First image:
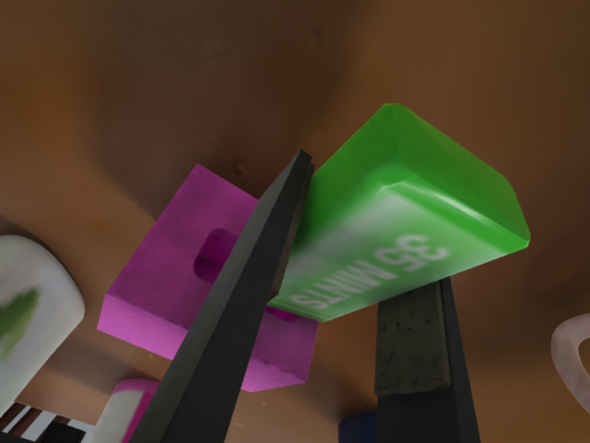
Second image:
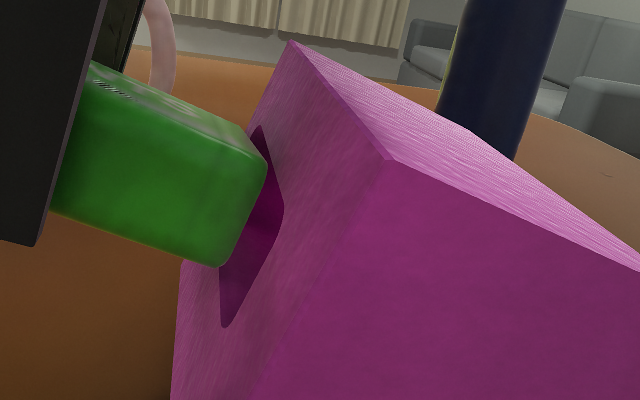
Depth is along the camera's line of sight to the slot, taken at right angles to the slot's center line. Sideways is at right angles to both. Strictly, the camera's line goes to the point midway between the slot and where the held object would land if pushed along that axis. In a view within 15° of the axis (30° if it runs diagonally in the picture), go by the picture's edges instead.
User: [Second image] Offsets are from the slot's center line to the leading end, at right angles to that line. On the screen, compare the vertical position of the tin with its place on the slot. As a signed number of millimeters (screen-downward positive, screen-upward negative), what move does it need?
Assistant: +3 mm
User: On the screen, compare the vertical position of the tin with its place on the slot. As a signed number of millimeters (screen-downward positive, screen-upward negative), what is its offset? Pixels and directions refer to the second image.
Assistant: -3 mm
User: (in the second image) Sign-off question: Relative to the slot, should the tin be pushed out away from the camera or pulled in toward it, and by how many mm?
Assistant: In toward the camera, 13 mm
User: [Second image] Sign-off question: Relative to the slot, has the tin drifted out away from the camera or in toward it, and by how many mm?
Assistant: Out away from the camera, 13 mm
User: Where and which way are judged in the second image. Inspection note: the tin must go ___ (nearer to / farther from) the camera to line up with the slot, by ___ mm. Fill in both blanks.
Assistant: Nearer to, 13 mm
